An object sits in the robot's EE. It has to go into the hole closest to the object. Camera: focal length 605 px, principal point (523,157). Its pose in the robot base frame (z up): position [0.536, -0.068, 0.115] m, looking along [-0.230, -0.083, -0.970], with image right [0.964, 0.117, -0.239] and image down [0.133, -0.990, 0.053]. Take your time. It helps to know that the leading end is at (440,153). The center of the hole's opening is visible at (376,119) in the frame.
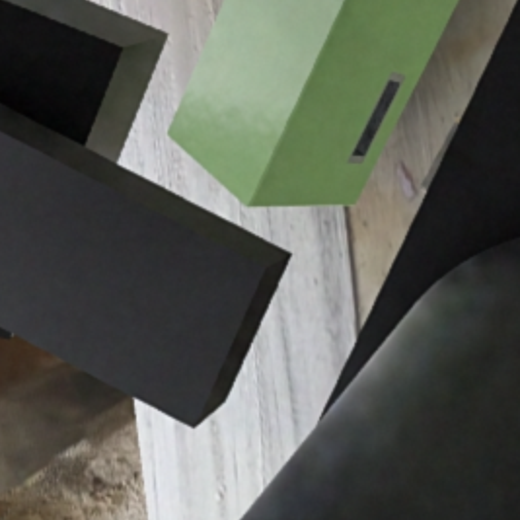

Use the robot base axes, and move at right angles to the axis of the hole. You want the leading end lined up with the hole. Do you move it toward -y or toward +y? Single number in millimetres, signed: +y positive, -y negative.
-4.6
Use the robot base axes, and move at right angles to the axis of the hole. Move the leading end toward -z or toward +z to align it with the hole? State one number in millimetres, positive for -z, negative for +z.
5.1
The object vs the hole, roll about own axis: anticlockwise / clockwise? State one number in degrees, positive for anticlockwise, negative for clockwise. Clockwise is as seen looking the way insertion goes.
-1
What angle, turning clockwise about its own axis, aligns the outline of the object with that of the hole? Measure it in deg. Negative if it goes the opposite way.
-1
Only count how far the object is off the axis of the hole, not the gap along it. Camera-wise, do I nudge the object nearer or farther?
farther
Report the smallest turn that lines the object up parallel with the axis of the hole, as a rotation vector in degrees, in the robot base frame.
[0, -1, 0]
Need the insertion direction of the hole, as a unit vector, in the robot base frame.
[-0.90, 0.38, -0.23]
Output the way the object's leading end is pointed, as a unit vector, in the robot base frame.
[-0.90, 0.38, -0.21]
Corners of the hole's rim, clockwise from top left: (389,79), (400,83), (364,156), (351,155)
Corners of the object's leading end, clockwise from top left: (456,117), (461,118), (423,188), (418,188)
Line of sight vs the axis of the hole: 53°
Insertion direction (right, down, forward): [-0.77, -0.50, 0.39]
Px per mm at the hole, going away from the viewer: 1.7
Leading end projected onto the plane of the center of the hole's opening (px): (372,106)
